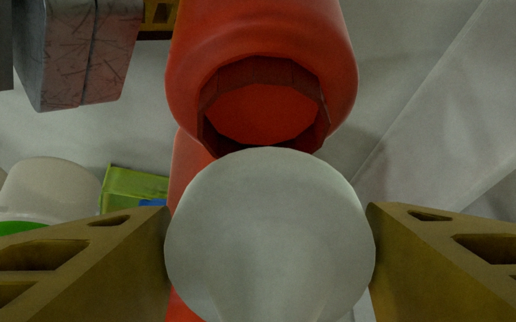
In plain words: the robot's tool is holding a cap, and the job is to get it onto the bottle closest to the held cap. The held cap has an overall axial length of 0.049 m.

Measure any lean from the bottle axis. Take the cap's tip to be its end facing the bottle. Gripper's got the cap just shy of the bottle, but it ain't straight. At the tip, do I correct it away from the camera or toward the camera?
Toward

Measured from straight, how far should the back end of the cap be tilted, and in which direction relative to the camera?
27°, away from the camera

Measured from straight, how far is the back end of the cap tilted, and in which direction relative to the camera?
27°, toward the camera

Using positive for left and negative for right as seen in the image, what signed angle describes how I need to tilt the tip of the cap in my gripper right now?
2°

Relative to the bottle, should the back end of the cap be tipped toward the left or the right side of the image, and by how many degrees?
Toward the right side, 2 degrees

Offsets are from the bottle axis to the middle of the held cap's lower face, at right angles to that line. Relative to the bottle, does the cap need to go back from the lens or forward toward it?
Forward toward the lens, 1.9 mm.
